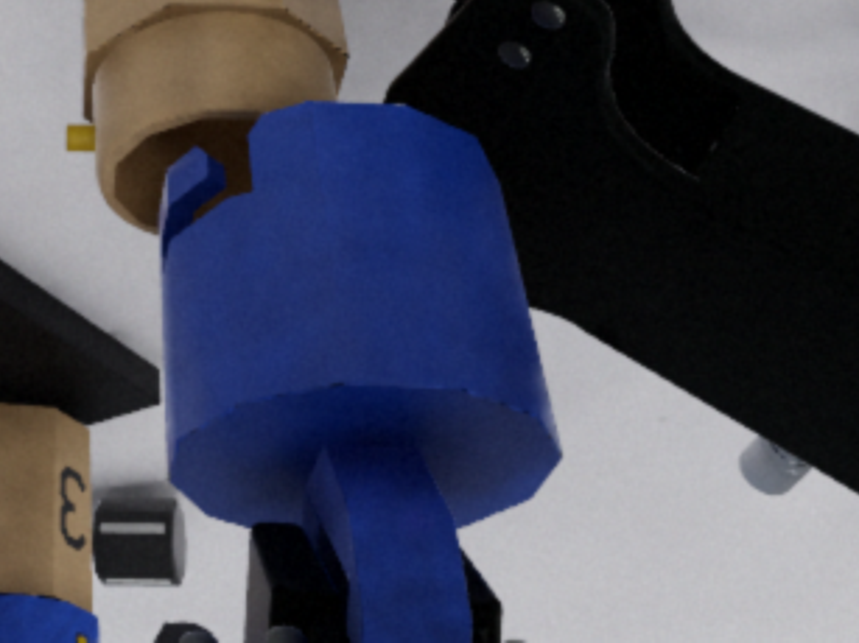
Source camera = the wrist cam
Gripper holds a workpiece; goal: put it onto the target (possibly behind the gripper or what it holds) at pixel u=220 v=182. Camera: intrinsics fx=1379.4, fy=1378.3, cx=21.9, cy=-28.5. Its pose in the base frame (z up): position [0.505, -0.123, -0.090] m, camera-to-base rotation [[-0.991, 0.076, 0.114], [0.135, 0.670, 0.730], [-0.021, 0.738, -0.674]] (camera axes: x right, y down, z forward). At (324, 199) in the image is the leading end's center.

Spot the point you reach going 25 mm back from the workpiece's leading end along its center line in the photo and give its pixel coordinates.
(345, 355)

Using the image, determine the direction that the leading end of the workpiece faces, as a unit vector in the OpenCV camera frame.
[0.04, -0.74, 0.68]

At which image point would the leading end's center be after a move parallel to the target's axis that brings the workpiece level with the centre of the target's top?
(318, 159)

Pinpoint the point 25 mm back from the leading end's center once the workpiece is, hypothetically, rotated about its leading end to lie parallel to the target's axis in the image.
(348, 355)

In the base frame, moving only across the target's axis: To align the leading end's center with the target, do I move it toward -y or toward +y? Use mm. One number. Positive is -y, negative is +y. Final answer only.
-4.8

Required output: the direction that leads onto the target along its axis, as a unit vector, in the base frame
[0.00, 0.00, -1.00]

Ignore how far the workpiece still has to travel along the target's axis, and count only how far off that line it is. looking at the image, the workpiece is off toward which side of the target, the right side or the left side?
the right side

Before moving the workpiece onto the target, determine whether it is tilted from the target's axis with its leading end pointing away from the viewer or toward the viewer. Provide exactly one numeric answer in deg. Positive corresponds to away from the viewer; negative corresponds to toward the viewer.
0

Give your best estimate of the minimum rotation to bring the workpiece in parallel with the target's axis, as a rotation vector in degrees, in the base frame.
[0, -1, 0]

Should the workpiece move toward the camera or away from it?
away

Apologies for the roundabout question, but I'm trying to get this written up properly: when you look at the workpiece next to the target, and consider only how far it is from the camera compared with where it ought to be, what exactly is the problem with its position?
It's too close to the camera

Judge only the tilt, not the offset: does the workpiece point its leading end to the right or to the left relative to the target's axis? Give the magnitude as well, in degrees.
Right, 1 deg

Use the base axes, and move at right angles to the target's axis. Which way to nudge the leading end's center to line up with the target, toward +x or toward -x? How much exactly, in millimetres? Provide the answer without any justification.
+x, 14.9 mm
